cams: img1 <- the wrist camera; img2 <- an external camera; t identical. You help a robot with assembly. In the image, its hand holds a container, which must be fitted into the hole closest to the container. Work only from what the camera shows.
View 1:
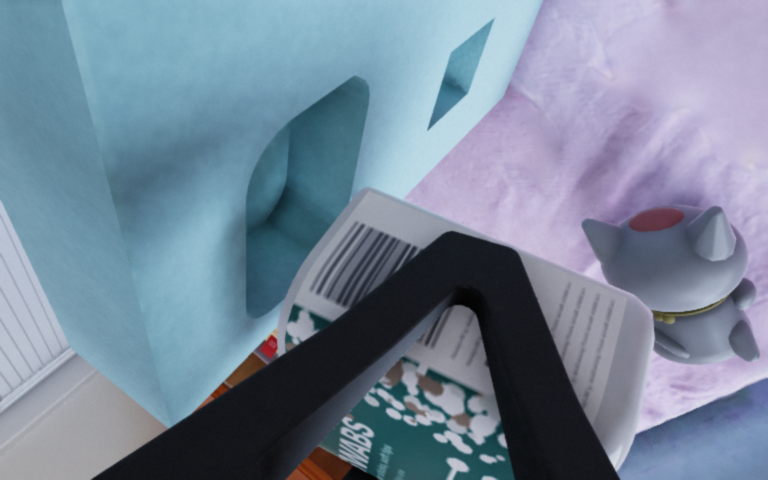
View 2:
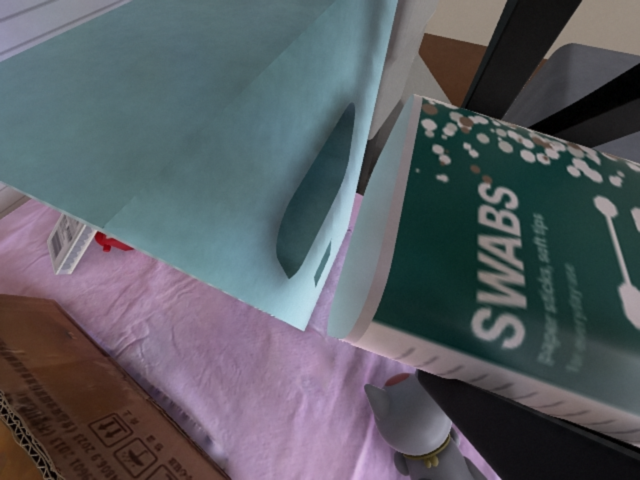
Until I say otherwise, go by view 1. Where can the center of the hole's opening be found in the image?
(306, 209)
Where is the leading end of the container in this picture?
(328, 315)
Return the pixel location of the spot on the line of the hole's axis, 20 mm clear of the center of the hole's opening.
(375, 253)
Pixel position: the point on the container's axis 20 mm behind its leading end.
(406, 352)
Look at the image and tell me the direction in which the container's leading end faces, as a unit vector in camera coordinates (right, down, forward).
[-0.89, -0.39, 0.23]
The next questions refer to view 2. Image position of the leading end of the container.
(366, 217)
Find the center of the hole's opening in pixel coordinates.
(323, 193)
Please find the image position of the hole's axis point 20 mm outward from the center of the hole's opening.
(375, 210)
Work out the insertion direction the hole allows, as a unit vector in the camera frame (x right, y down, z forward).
[-0.92, -0.35, 0.19]
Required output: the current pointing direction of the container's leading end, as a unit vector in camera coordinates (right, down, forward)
[-0.94, -0.33, 0.03]
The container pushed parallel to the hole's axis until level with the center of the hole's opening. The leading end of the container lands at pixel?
(306, 196)
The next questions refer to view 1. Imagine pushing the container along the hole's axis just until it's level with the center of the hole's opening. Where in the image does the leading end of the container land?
(268, 273)
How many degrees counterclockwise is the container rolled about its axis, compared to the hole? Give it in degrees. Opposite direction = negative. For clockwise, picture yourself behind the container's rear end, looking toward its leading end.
1
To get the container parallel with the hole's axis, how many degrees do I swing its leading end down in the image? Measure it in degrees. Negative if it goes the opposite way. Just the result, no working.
-9
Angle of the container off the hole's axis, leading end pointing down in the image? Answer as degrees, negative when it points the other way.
9
